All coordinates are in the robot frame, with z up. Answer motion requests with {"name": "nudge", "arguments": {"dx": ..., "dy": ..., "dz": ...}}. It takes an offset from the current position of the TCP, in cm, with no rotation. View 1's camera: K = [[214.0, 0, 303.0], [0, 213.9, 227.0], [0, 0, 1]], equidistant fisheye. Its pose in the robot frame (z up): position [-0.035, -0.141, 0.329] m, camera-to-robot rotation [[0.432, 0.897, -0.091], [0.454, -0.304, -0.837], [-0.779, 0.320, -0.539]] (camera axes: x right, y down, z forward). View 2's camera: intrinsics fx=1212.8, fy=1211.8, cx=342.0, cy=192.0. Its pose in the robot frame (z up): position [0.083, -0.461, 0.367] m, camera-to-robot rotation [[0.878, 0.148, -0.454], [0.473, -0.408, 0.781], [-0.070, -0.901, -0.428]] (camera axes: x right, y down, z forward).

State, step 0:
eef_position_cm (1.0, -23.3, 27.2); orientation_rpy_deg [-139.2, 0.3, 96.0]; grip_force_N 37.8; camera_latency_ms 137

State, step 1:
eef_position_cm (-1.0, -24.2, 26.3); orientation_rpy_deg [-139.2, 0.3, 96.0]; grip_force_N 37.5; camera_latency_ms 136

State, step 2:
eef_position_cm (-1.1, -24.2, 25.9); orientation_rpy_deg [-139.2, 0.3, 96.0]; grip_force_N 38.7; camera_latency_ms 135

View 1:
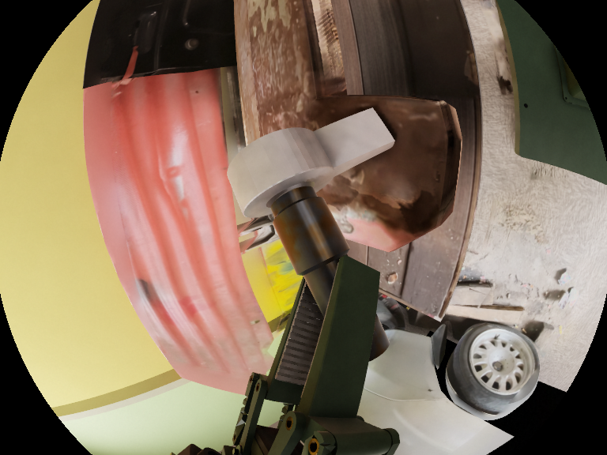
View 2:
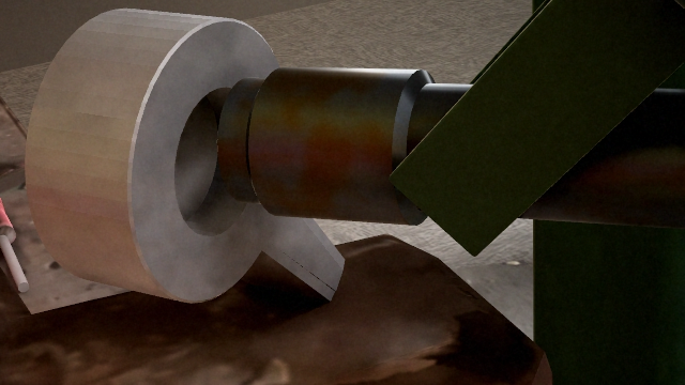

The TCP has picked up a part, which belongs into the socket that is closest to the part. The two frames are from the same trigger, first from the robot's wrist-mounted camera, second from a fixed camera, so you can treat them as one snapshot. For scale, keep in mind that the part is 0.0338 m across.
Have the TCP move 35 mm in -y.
{"name": "nudge", "arguments": {"dx": 0.0, "dy": -3.5, "dz": 0.0}}
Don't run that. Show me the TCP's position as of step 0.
(1.0, -23.3, 27.2)
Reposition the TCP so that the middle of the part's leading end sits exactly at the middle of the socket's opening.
{"name": "nudge", "arguments": {"dx": -0.3, "dy": -0.5, "dz": -0.4}}
